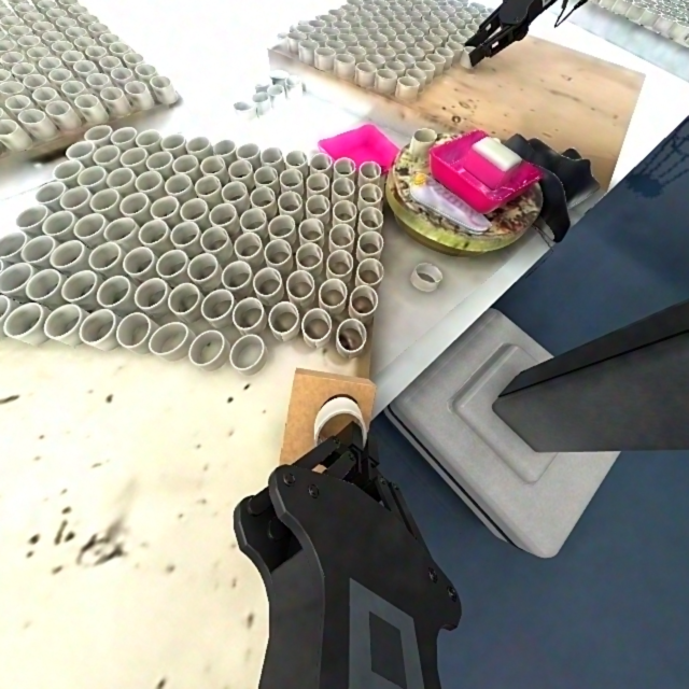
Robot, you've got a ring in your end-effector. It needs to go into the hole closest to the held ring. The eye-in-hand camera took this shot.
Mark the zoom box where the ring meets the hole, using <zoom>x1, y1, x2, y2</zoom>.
<zoom>280, 360, 390, 470</zoom>
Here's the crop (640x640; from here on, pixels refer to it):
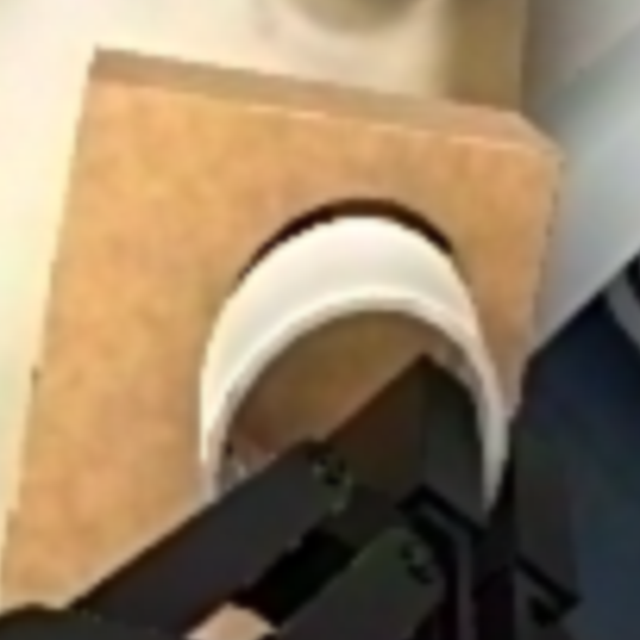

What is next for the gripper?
Swing the ring's rear end 4.1 deg right and 7.5 deg closer to the camera, pivoting on its leading end. Shift the ring 1 mm right and 3 mm farther from the camera. Then push it straight in.
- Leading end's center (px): [339, 371]
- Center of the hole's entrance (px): [344, 352]
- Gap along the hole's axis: 12 mm
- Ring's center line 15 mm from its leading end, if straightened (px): [356, 427]
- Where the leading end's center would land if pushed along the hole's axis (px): [327, 332]
